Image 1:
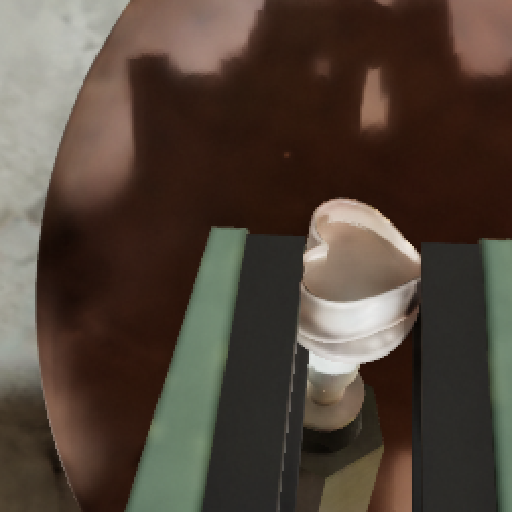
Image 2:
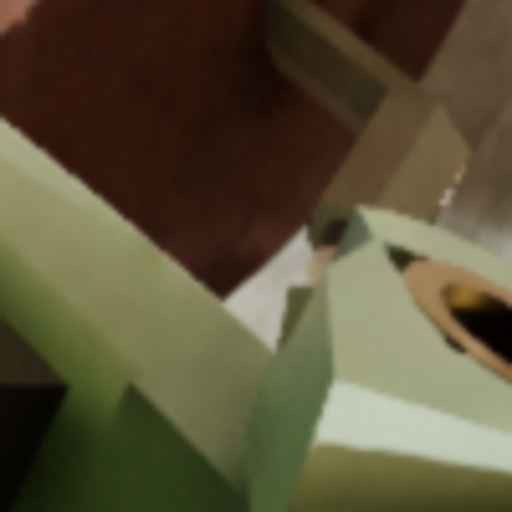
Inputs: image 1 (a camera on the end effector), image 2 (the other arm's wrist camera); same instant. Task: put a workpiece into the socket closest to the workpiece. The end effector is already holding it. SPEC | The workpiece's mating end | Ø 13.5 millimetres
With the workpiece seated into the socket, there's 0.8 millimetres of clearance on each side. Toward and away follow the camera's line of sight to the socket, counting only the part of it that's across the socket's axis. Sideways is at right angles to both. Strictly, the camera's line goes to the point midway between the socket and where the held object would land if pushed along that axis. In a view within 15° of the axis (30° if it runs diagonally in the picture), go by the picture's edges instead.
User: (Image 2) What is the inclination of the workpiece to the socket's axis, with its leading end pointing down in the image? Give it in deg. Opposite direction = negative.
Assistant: -15
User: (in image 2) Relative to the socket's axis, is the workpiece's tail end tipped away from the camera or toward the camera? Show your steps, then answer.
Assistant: Leading end at (339, 269)
10 mm back along its center line: (327, 310)
If it were straight, that would be at (315, 305)
The difference has a component of 3.5 px toward the camera
At about 3.06 px/mm, that's 3.5 / 3.06 = 1.1 mm
Its tail end leans asin(1.1 / 10) = 6° that way, so its leading end points away from the camera
Answer: toward
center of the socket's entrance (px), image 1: (318, 415)
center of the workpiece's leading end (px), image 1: (323, 393)
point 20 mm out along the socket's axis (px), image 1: (335, 332)
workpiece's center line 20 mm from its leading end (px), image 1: (337, 336)
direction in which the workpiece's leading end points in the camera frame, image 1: [-0.16, 0.67, 0.73]
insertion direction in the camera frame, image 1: [-0.17, 0.84, 0.51]
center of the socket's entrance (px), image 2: (352, 250)
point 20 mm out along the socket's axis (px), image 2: (305, 322)
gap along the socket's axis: 5.5 mm
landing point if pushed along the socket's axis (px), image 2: (351, 250)
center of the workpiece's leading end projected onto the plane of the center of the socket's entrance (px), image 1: (318, 415)
